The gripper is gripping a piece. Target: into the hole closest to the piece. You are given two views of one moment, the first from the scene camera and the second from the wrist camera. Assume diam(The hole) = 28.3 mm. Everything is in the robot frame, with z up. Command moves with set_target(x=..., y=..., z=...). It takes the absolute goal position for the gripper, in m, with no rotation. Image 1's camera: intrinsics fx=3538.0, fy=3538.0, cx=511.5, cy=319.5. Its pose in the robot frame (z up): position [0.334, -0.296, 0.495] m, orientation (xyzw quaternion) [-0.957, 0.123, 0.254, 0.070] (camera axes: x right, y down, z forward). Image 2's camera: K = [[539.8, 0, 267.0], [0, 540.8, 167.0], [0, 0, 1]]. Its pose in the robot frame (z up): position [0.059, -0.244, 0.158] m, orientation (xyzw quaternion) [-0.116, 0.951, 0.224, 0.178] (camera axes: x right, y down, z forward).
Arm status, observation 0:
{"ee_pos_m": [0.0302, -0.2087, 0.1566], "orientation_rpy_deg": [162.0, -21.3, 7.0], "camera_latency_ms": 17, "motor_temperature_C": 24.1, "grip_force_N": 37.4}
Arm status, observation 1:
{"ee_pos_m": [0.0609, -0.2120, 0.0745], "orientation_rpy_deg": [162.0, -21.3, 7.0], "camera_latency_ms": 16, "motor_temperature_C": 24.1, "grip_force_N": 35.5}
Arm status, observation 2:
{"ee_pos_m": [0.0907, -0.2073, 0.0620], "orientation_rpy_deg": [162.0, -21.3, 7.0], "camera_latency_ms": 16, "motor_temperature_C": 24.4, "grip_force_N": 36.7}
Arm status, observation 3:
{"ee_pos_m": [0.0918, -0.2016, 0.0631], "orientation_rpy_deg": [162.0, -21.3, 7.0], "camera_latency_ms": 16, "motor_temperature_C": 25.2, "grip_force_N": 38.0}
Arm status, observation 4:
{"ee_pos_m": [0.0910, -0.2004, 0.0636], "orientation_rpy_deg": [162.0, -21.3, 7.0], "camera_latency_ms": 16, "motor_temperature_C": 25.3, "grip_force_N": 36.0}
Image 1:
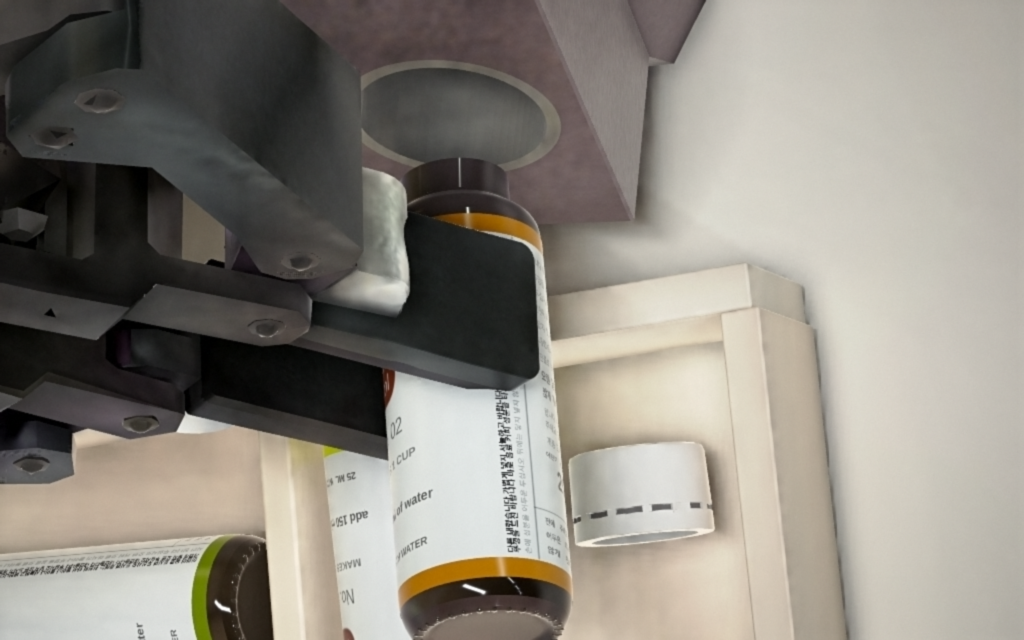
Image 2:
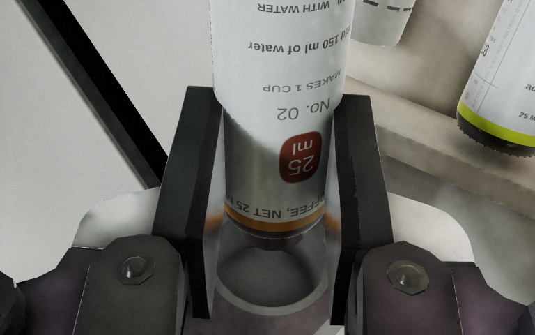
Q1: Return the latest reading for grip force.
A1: 36.0 N
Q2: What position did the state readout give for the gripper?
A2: [0.0910, -0.2004, 0.0636]
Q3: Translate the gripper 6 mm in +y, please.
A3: set_target(x=0.0910, y=-0.1944, z=0.0636)
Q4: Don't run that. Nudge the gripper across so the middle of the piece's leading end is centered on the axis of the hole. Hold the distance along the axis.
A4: set_target(x=0.0902, y=-0.1998, z=0.0649)
